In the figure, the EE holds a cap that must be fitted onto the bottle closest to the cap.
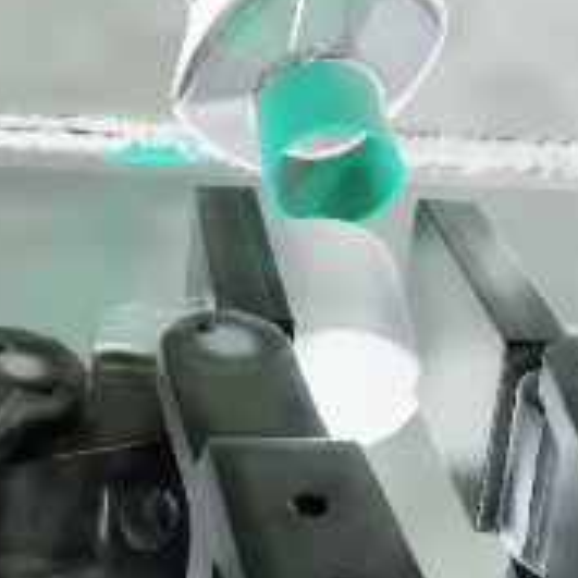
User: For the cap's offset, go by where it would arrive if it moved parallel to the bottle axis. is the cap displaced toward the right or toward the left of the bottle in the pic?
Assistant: toward the left

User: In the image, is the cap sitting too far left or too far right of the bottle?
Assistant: Left

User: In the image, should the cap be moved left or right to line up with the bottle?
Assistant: Right

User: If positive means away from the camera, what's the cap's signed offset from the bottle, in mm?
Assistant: -7.8 mm

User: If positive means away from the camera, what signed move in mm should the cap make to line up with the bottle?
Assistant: +7.8 mm
